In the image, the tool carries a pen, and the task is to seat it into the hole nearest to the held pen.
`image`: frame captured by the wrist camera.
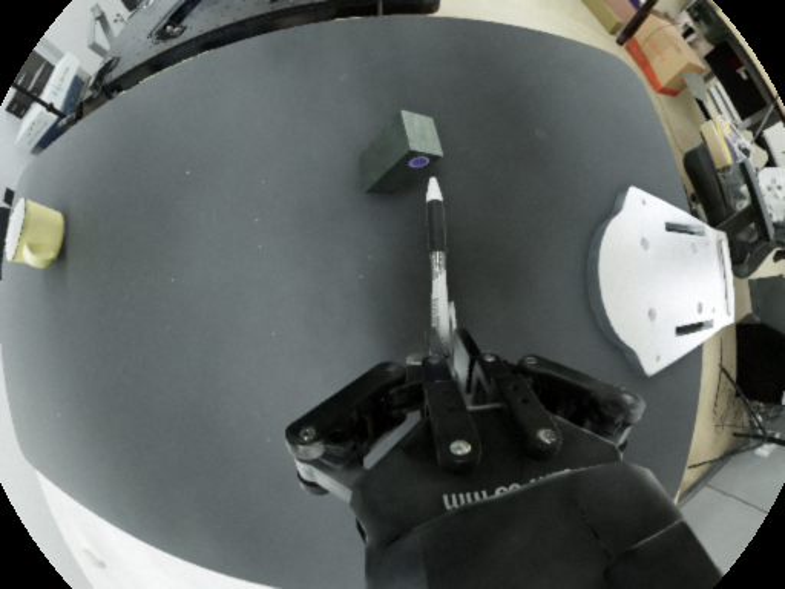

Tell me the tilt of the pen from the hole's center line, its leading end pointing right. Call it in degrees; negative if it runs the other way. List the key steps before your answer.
Leading end at (432, 178)
50 mm back along its center line: (437, 248)
If it were straight, that would be at (448, 249)
The difference has a component of 10.8 px left
At about 1.6 px/mm, that's 10.8 / 1.6 = 6.8 mm
Its back end leans asin(6.8 / 50) = 8° that way, so its leading end points right
So: +8
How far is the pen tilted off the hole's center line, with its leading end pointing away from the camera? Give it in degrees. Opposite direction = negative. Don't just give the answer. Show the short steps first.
If it were straight, the pen would be seen about 66° from end-on
It's seen about 58° from end-on
Its back end leans 66 - 58 = 8° closer to the camera, so its leading end points farther from the camera
So: +8
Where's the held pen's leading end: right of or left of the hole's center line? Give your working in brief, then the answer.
Leading end at (432, 178), hole at (418, 162)
Gap along the axis ≈ 14.4 mm
Pushed straight in, it lands at (428, 160)
Its miss has a component of 9.5 px right
Scale that way ≈ 1.45 px/mm
Offset = 9.5 / 1.45 = 6.6 mm
So: right
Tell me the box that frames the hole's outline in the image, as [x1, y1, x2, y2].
[410, 158, 427, 166]
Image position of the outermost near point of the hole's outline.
(417, 158)
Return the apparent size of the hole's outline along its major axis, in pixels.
17 px
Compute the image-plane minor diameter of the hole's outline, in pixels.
8 px
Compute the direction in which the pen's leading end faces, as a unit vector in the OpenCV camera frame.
[-0.01, -0.98, 0.17]
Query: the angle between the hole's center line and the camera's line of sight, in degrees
62°
